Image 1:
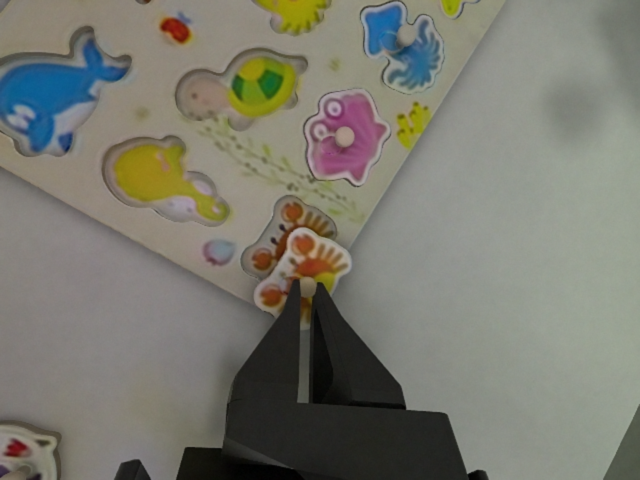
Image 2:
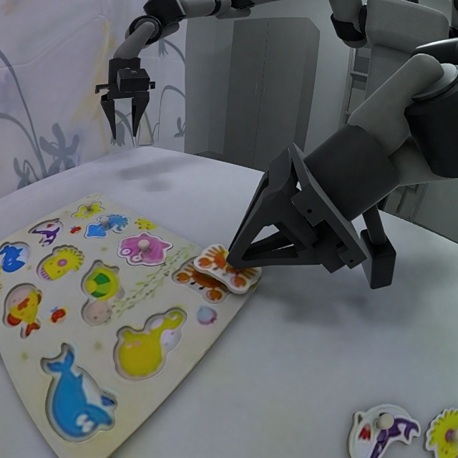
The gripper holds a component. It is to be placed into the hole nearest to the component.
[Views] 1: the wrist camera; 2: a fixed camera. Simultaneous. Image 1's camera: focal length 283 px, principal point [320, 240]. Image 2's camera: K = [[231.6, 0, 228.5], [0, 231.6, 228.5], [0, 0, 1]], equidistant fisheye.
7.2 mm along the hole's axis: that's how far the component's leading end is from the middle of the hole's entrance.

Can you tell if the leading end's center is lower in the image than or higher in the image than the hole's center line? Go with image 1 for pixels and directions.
Lower
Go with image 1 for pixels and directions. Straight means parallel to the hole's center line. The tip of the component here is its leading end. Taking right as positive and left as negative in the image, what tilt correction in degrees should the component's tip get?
-2.2°
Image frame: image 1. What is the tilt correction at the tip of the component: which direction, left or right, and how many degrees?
Left, 2.2°
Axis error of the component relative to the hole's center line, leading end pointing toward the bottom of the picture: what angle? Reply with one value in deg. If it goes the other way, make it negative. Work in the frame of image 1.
-5.4
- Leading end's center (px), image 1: [302, 278]
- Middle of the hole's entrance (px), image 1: [289, 246]
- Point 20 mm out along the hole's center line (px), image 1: [293, 248]
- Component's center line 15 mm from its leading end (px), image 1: [305, 285]
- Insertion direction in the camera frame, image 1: [-0.20, -0.04, 0.98]
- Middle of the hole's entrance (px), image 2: [205, 278]
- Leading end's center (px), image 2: [227, 268]
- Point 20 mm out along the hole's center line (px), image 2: [206, 261]
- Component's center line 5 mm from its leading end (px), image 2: [228, 264]
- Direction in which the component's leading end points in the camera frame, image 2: [-0.17, 0.81, 0.56]
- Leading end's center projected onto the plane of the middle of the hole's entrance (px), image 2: [226, 273]
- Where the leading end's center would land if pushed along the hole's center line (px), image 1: [301, 276]
